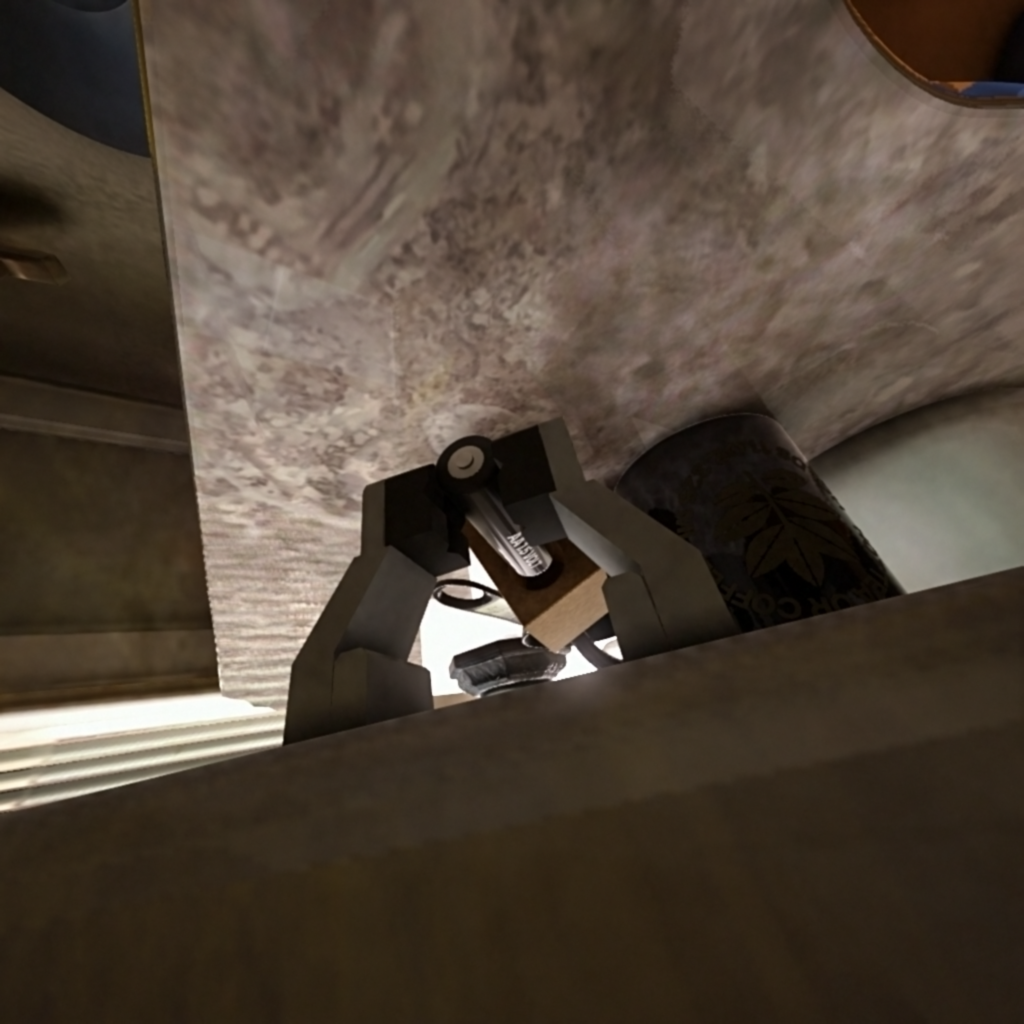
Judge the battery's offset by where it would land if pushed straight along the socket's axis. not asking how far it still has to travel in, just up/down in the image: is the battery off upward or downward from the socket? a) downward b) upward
b
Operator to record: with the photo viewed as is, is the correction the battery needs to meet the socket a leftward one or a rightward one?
Rightward
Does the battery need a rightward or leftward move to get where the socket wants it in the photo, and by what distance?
Rightward, 0.7 mm
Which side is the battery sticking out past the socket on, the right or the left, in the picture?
left
